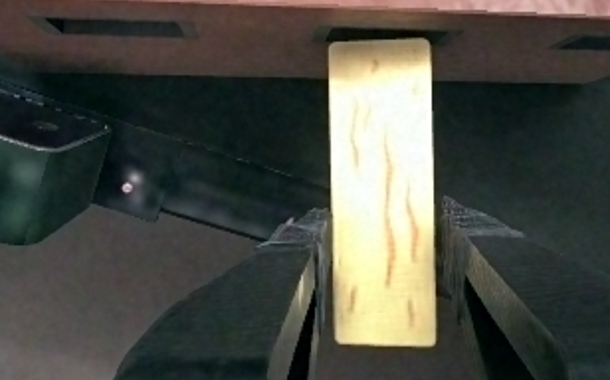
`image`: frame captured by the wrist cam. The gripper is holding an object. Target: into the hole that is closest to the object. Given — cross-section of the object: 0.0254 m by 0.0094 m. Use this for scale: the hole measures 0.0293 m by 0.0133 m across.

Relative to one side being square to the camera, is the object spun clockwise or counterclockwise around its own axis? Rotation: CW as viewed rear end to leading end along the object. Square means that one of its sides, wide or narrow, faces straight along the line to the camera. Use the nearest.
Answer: Counterclockwise

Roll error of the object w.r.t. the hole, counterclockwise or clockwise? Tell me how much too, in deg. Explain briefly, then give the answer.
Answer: Across its leading end, its midline runs from (330, 44) to (429, 40)
Matched to the hole, that would run from (330, 42) to (427, 42)
So it's rolled about 16° counterclockwise
So: 16 deg counterclockwise

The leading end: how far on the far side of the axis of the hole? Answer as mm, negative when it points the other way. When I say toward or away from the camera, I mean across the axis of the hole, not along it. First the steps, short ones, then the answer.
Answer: Leading end at (379, 42), hole at (385, 36)
Gap along the axis ≈ 1.3 mm
Pushed straight in, it lands at (379, 37)
Its miss has a component of 0.2 px to the far side
Scale that way ≈ 1.0 px/mm
Offset = 0.2 / 1.0 = 0.2 mm
So: 0.2

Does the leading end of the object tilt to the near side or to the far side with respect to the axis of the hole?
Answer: Near side

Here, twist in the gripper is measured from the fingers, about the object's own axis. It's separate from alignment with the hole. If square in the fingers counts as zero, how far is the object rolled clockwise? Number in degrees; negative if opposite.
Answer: -6

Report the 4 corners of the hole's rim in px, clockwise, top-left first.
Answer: (331, 27), (449, 31), (433, 44), (325, 41)

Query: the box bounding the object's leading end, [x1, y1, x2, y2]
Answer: [327, 37, 430, 47]

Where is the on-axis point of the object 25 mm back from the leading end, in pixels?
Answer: (381, 140)

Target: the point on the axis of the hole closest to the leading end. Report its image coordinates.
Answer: (385, 42)

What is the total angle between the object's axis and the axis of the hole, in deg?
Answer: 5
